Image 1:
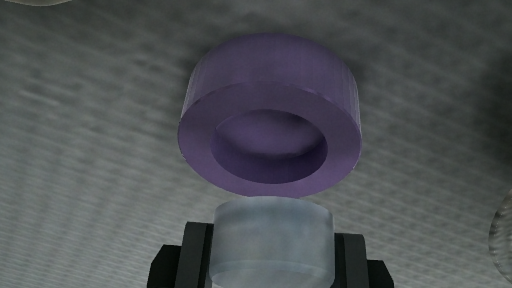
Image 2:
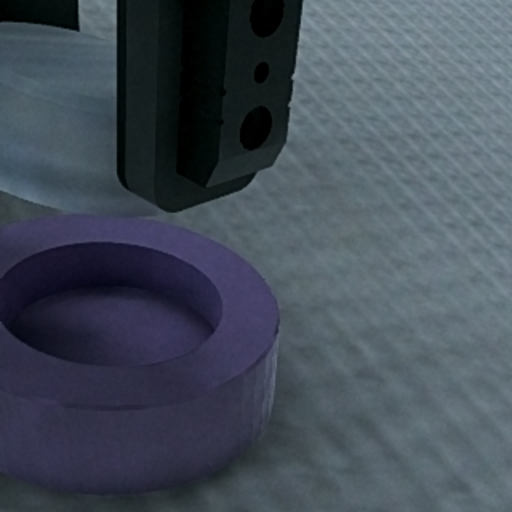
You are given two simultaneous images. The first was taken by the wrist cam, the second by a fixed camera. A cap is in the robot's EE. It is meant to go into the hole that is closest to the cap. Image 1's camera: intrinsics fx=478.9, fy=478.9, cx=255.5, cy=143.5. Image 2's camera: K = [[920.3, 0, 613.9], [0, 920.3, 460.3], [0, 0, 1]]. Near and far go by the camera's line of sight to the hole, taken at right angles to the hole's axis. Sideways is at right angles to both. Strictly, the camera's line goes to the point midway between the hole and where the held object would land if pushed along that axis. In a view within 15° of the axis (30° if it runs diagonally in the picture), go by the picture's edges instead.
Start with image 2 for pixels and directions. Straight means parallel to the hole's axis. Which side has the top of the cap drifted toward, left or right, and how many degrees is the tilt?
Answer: Right, 8°
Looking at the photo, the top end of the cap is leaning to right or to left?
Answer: right
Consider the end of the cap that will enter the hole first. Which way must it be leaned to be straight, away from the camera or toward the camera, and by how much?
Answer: Away from the camera, 9°
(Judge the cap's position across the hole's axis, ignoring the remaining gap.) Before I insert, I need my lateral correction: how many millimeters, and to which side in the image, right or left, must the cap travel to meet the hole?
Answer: 3.4 mm, right
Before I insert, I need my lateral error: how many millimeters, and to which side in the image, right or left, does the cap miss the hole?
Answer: 3.4 mm, left
